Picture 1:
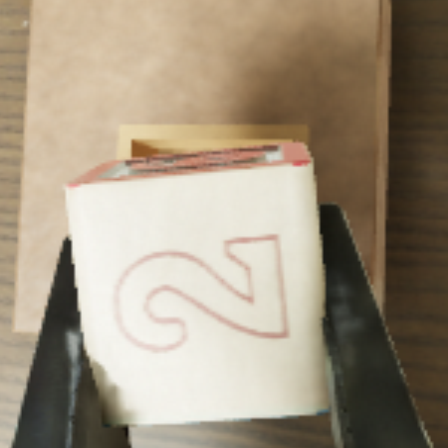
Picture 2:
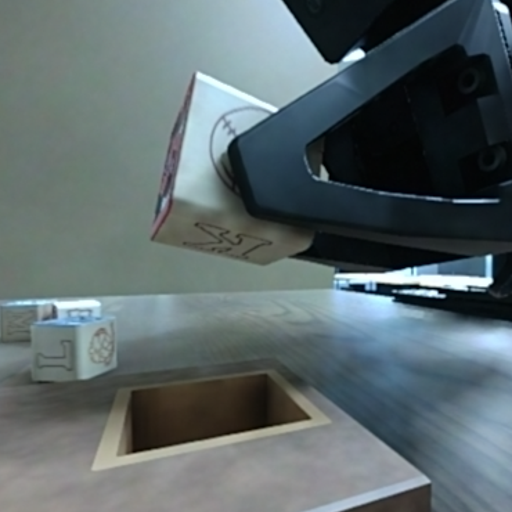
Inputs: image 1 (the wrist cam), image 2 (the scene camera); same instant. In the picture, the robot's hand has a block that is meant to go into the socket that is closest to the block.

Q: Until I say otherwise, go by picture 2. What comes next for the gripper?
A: Swing the block's rear end 9.3 degrees left and 11.8 degrees to the near side, pivoting on its leading end. Twist it 6.9 degrees clockwise, as seen from its rear end. Shift the block 3.3 mm left and 9.8 mm to the near side. Then guide it straight in.
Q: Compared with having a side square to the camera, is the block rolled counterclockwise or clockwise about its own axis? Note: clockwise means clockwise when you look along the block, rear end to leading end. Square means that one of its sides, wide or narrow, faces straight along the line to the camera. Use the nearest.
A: counterclockwise
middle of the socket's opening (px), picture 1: (206, 223)
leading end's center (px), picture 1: (213, 250)
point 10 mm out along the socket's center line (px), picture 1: (193, 221)
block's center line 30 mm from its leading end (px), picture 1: (198, 299)
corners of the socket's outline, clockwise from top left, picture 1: (131, 138), (293, 140), (287, 314), (123, 303)
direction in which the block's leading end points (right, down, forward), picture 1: [0.13, -0.11, 0.99]
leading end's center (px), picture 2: (226, 245)
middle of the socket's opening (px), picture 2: (212, 403)
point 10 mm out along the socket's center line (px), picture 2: (211, 355)
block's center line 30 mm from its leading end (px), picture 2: (244, 130)
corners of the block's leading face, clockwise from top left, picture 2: (167, 209), (313, 248), (262, 267), (148, 242)
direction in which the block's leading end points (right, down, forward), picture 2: [-0.10, 0.97, -0.21]
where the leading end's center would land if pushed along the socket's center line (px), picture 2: (227, 386)
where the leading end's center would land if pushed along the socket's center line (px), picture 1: (254, 250)
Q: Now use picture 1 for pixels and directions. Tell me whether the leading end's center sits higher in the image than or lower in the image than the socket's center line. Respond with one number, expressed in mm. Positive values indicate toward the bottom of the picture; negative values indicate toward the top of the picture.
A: +5.2
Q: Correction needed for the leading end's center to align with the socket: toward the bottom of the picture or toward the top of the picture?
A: up
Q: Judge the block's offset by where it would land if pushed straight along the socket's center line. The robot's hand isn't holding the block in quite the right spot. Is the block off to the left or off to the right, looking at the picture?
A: It's off to the right.
